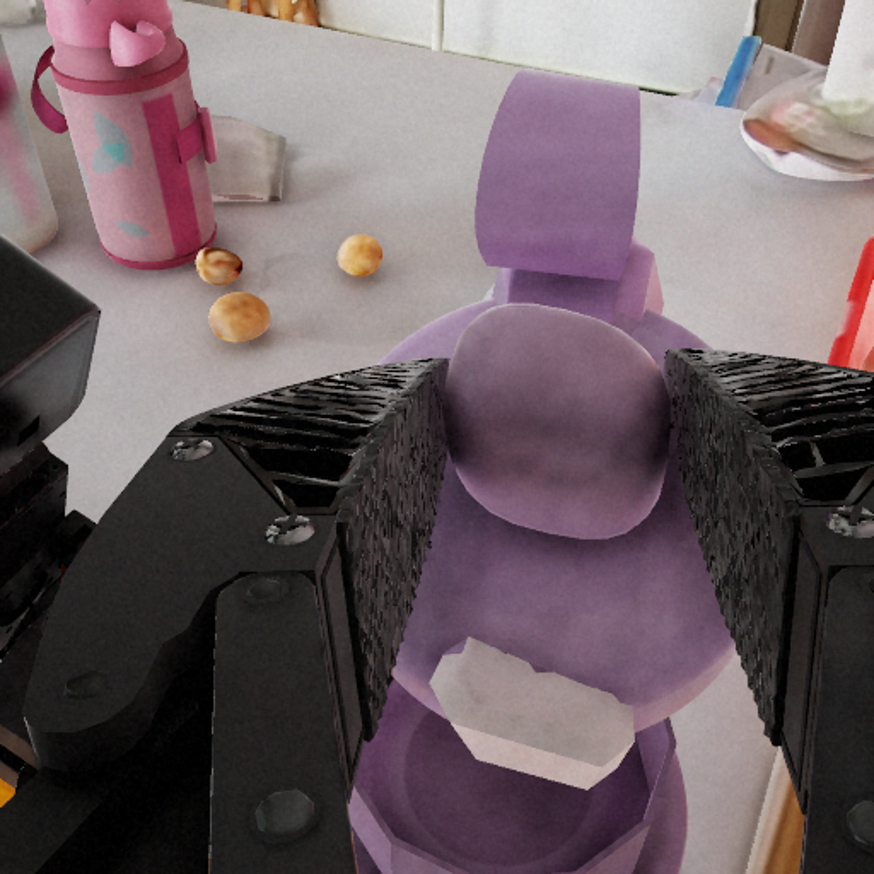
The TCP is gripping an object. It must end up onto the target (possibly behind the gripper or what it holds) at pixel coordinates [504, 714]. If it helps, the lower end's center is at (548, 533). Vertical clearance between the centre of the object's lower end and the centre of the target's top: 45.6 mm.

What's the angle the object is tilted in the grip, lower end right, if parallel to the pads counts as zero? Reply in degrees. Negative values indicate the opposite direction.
0
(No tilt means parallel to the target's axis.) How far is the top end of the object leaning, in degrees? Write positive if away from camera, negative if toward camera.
-19°
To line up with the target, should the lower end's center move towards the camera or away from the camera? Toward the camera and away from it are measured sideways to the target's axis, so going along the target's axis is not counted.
towards
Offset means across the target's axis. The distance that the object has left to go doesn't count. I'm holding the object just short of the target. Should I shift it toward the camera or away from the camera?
I should shift it toward the camera.
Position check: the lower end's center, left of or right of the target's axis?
right
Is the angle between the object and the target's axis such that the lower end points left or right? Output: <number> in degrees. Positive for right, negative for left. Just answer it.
5
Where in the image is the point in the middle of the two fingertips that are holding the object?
(556, 380)
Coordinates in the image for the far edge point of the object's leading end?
(563, 356)
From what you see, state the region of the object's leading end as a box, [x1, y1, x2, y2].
[344, 357, 763, 748]
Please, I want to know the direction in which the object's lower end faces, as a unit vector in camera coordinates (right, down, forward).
[0.13, 0.46, 0.88]
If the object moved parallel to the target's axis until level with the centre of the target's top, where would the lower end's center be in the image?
(530, 663)
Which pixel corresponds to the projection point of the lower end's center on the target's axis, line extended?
(518, 586)
